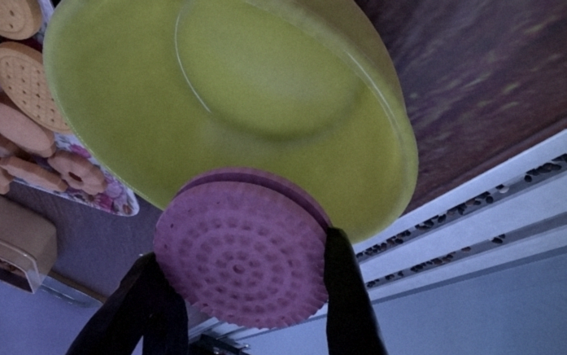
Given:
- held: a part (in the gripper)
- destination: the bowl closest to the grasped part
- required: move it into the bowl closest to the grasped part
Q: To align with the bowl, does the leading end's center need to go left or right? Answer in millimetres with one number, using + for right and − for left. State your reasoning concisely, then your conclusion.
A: Leading end at (250, 239), bowl at (219, 160)
Gap along the axis ≈ 23.8 mm
Pushed straight in, it lands at (275, 173)
Its miss has a component of 56.4 px right
Scale that way ≈ 3.21 px/mm
Offset = 56.4 / 3.21 = 17.6 mm
Answer: -17.6
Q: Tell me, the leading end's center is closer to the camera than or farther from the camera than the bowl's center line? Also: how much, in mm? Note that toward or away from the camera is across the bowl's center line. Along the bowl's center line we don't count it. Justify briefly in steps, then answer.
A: Leading end at (250, 239), bowl at (219, 160)
Gap along the axis ≈ 23.8 mm
Pushed straight in, it lands at (275, 173)
Its miss has a component of 11.0 px closer to the camera
Scale that way ≈ 1.79 px/mm
Offset = 11.0 / 1.79 = 6.1 mm
Answer: 6.1 mm closer
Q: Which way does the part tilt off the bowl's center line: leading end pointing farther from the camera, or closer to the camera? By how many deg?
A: 23° farther
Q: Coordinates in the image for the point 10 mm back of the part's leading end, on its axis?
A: (240, 265)
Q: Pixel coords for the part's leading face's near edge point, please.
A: (284, 175)
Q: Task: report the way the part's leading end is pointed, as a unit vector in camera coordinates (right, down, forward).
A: [0.23, -0.55, 0.80]
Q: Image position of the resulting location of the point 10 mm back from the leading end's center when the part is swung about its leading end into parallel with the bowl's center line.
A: (237, 272)
